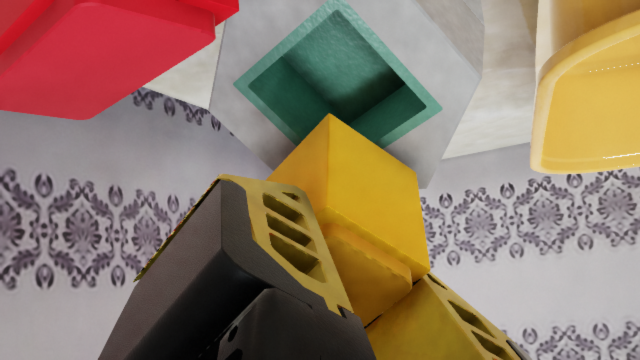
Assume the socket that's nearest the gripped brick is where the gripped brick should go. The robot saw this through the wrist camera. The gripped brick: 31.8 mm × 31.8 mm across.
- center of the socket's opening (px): (335, 96)
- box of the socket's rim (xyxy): [246, 8, 427, 170]
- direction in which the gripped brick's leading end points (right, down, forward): [0.02, -0.61, 0.79]
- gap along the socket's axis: 7 mm
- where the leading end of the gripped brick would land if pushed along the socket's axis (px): (342, 164)
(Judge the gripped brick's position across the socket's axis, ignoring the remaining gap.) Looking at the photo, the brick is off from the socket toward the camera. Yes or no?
No
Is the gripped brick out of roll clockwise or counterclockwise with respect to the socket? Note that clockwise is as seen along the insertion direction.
counterclockwise
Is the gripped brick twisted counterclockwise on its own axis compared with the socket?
yes
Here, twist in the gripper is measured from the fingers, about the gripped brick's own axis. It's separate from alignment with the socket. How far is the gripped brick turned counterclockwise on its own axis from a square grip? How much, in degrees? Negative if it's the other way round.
-2
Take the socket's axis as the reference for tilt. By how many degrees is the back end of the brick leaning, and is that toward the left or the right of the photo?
11°, toward the right.
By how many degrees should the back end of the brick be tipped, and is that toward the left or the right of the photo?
11°, toward the left.
